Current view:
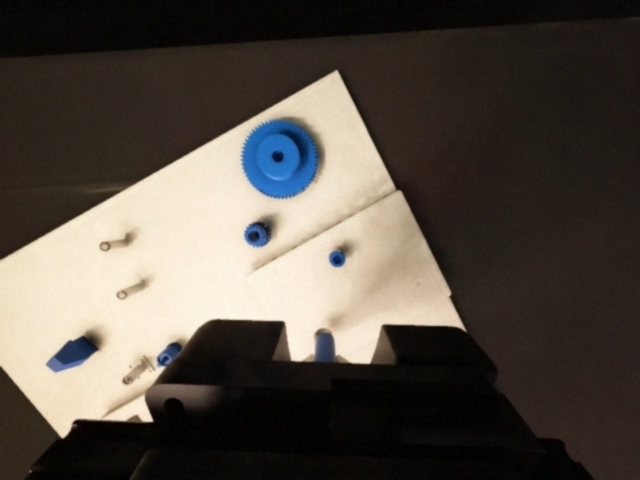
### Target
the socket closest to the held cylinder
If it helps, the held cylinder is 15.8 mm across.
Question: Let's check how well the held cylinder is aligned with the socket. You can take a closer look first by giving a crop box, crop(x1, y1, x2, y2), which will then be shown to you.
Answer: crop(280, 290, 380, 390)
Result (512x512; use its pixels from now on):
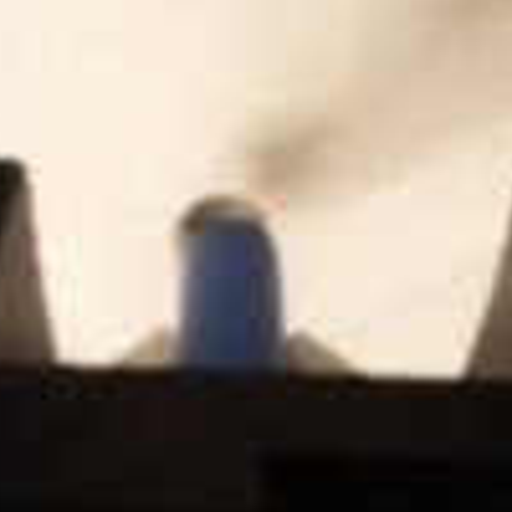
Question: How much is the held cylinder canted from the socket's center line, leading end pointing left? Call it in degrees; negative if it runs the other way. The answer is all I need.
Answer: -4
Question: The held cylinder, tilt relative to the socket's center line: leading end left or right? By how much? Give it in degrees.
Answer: right, 4°
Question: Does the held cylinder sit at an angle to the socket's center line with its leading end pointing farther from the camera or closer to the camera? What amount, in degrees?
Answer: farther, 1°
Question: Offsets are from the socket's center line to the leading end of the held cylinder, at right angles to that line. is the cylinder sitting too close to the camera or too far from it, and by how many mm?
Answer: too close to the camera, 5 mm
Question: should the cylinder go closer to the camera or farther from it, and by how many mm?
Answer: farther from the camera, 5 mm
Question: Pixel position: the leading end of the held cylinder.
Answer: (230, 263)
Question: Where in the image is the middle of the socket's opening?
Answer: (223, 241)
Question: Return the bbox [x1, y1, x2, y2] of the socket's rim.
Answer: [174, 194, 272, 288]
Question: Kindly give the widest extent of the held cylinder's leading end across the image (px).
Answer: 99 px
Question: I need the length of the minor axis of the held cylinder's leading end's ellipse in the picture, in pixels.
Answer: 93 px
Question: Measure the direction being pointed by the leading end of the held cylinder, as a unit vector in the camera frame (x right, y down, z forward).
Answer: [0.02, -0.11, 0.99]
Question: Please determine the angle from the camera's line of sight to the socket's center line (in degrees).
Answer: 31°
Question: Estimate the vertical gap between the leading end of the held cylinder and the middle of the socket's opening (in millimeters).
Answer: 14 mm
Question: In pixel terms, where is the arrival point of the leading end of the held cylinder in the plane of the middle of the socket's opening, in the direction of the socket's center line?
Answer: (224, 215)
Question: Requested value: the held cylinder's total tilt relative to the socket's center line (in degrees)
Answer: 4°
